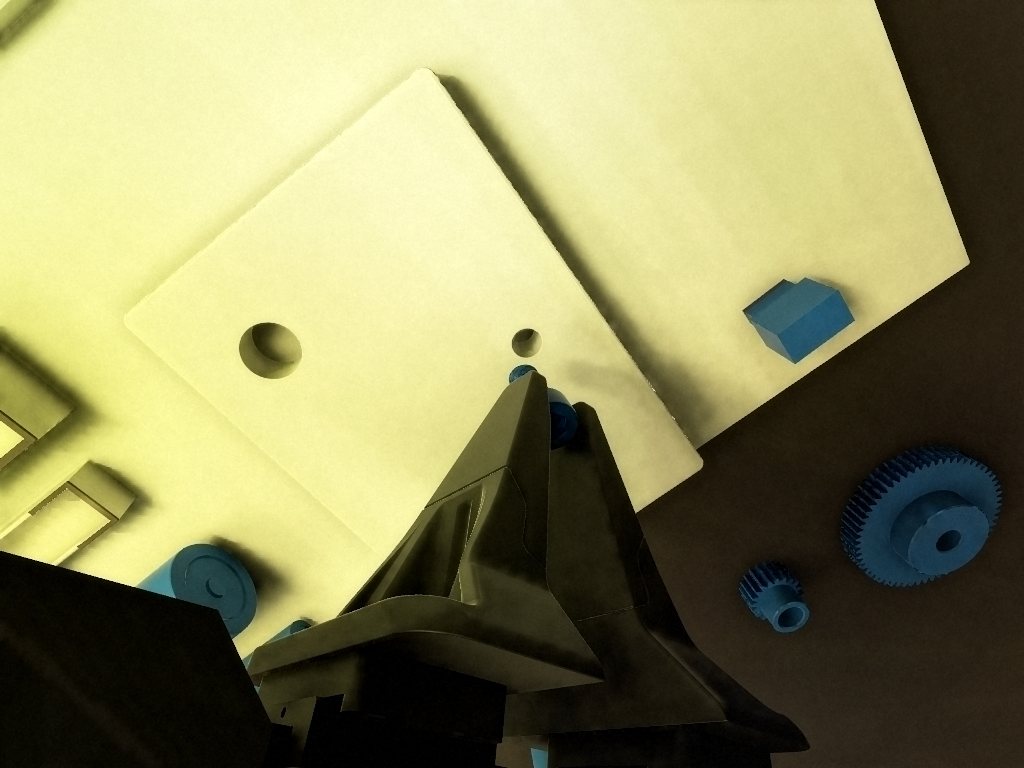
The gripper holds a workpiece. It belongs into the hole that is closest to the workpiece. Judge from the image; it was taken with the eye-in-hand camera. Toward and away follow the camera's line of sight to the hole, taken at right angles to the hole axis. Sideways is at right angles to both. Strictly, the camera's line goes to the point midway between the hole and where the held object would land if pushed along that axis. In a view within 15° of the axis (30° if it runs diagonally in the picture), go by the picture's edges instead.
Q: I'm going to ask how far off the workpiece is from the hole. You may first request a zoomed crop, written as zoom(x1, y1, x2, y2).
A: zoom(470, 310, 580, 420)
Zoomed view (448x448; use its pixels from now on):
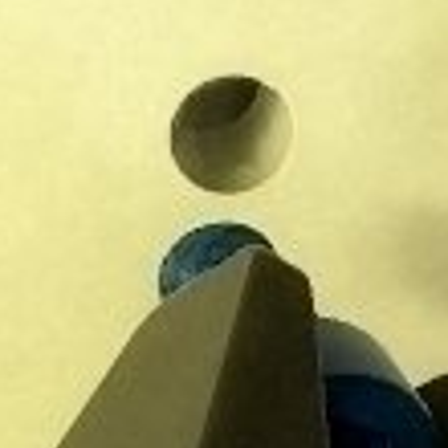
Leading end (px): (217, 274)
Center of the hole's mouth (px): (232, 135)
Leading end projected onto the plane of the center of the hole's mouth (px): (180, 184)

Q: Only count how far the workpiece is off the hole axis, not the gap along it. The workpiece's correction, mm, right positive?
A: 4.9 mm

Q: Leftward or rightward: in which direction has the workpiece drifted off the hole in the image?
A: Leftward

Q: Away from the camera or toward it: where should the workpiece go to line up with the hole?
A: Toward it
